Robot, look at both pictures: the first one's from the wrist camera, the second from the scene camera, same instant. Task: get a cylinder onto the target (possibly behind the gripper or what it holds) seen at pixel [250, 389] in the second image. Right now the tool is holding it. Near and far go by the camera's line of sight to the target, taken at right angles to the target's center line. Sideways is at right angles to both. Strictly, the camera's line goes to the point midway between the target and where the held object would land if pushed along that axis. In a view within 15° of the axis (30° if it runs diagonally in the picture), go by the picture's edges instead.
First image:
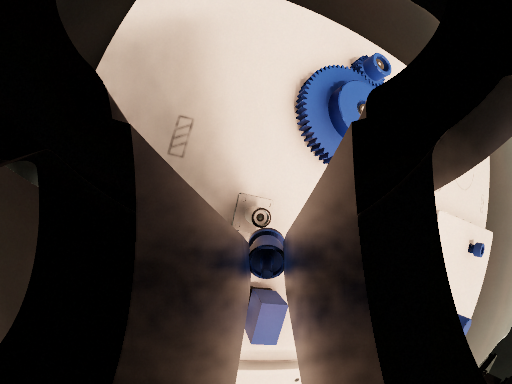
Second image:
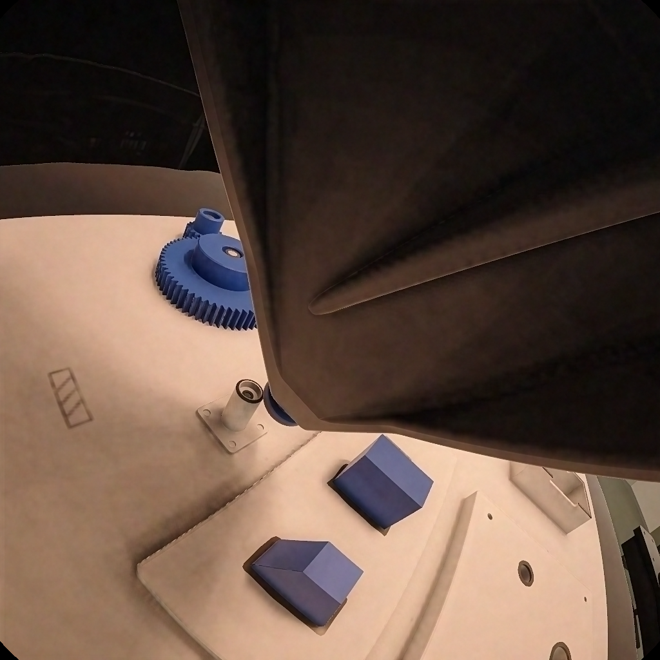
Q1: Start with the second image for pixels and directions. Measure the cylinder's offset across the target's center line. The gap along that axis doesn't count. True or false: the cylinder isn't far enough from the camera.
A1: True
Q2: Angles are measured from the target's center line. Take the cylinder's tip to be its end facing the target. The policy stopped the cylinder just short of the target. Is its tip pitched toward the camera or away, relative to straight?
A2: Its tip is pitched away from the camera.
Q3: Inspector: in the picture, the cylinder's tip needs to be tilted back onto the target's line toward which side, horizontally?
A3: Right
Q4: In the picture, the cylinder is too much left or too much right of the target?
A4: Too much right
